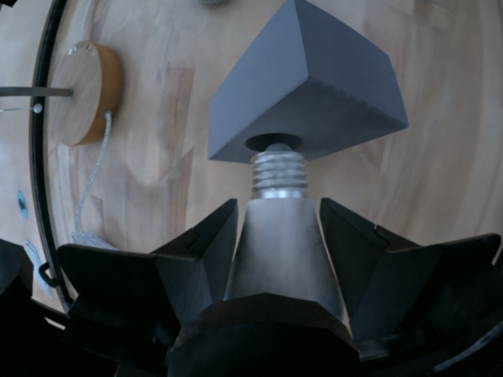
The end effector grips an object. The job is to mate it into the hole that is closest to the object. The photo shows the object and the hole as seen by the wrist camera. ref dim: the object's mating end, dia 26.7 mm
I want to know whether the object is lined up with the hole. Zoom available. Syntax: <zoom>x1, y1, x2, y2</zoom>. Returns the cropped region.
<zoom>210, 70, 440, 300</zoom>
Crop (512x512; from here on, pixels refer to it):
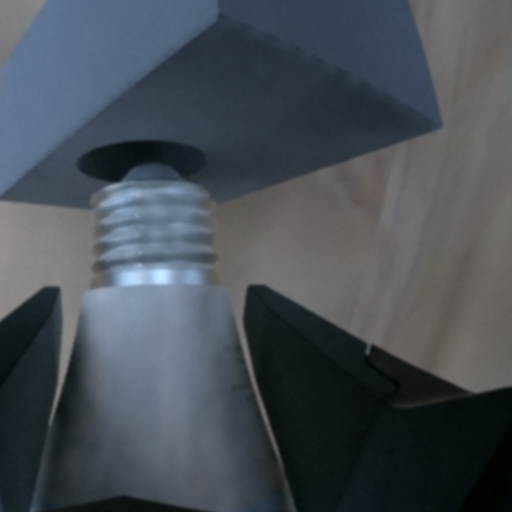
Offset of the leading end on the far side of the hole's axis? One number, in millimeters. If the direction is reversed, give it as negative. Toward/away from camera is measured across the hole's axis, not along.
0.5
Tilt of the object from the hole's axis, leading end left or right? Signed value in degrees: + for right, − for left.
0
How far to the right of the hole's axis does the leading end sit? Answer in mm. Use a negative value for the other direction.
2.0
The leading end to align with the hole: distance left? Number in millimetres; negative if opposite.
2.0
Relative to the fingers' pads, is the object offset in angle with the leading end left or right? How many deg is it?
left, 1°
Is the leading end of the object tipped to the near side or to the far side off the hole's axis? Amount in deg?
far side, 1°
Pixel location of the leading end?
[151, 165]
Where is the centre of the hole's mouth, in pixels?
[142, 164]
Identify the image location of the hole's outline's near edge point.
[140, 140]
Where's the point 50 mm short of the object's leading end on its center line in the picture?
[157, 403]
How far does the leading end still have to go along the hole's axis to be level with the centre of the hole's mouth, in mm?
0.2 mm
